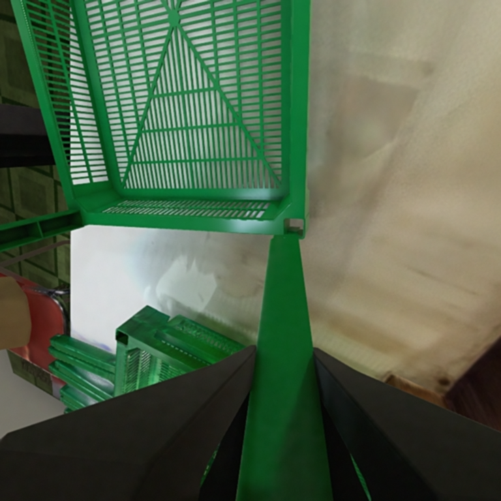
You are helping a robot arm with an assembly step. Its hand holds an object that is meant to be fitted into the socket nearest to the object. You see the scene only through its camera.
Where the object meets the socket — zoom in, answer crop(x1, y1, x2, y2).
crop(230, 200, 330, 300)
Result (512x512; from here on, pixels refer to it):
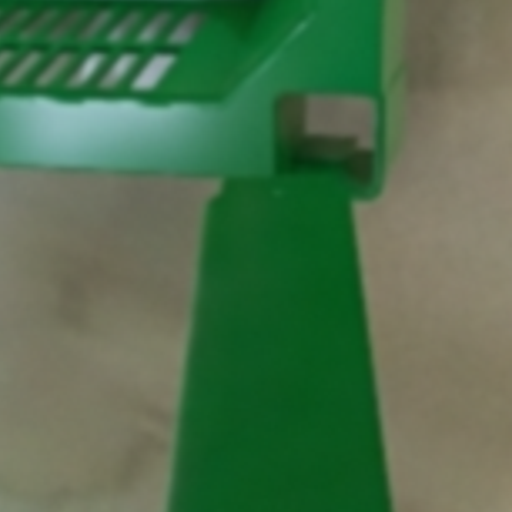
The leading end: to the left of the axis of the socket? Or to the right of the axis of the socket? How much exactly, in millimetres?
0 mm
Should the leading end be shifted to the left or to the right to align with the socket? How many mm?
0 mm
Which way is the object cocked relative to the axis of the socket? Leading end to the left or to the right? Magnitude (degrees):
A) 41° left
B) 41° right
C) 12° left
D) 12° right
C
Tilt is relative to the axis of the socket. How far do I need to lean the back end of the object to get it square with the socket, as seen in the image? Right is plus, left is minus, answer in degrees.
-12°
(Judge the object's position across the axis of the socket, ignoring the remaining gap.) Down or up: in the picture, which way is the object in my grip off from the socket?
down
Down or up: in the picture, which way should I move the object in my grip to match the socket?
up
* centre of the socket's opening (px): [324, 143]
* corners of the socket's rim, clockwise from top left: [275, 92], [376, 96], [373, 193], [275, 188]
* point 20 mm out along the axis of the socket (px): [300, 178]
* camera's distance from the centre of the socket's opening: 22.7 cm
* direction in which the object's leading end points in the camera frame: [0.11, -0.40, 0.91]
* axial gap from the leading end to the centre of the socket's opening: 35 mm
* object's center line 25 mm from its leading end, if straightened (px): [234, 291]
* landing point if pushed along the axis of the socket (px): [322, 157]
